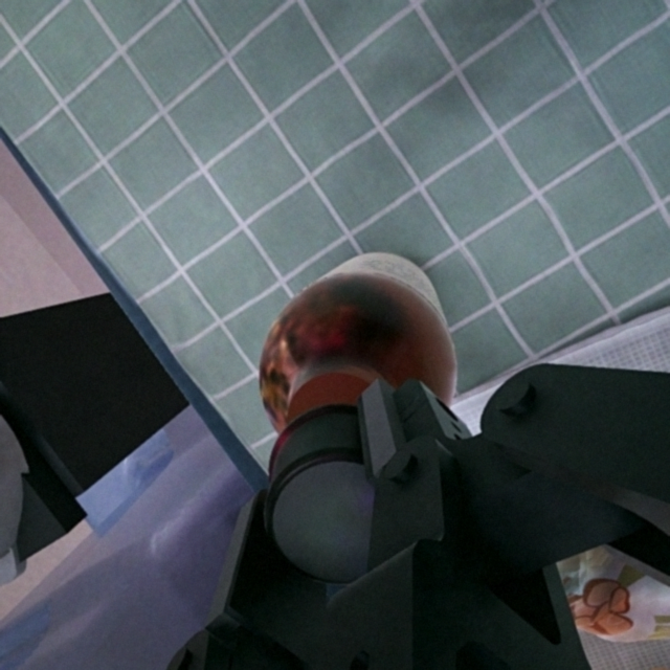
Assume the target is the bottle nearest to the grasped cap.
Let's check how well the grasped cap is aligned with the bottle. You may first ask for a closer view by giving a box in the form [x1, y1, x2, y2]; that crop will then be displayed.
[200, 290, 470, 560]
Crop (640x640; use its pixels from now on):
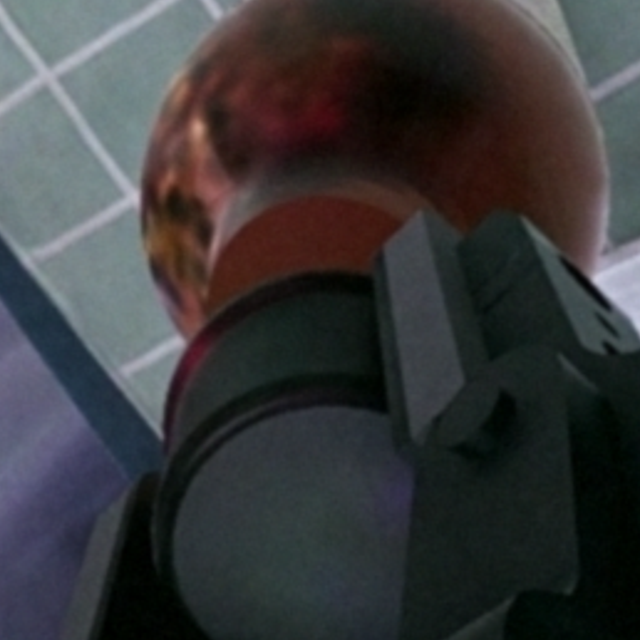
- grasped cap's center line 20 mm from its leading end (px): [332, 545]

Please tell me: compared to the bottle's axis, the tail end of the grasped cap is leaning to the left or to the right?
right

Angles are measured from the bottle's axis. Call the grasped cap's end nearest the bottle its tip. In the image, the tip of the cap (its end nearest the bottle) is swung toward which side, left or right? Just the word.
left
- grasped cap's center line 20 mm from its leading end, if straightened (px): [301, 539]
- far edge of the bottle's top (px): [294, 427]

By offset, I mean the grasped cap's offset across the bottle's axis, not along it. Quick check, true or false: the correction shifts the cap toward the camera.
True

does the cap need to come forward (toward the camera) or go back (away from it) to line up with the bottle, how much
forward, 8 mm
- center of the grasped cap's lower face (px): [333, 425]
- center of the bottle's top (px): [328, 317]
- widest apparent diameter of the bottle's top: 254 px
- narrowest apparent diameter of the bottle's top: 232 px
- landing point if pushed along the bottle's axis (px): [343, 391]
